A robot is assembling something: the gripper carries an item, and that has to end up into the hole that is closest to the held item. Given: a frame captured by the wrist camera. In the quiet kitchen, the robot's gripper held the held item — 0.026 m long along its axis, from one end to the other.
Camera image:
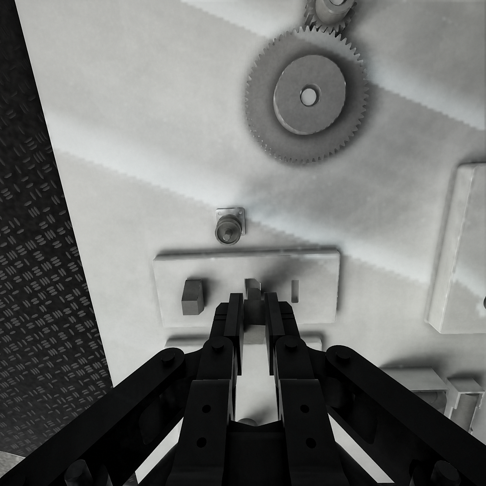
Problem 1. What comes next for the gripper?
Tilt the item's tail end 25 deg nearer to the camera, pivoting on its leading end. Then slide it straight in.
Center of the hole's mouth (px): (252, 291)
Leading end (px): (252, 296)
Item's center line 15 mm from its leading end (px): (253, 317)
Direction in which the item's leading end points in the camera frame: [0.01, -0.68, 0.73]
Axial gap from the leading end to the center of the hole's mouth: 6.2 mm
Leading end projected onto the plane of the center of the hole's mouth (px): (252, 291)
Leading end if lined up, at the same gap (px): (253, 296)
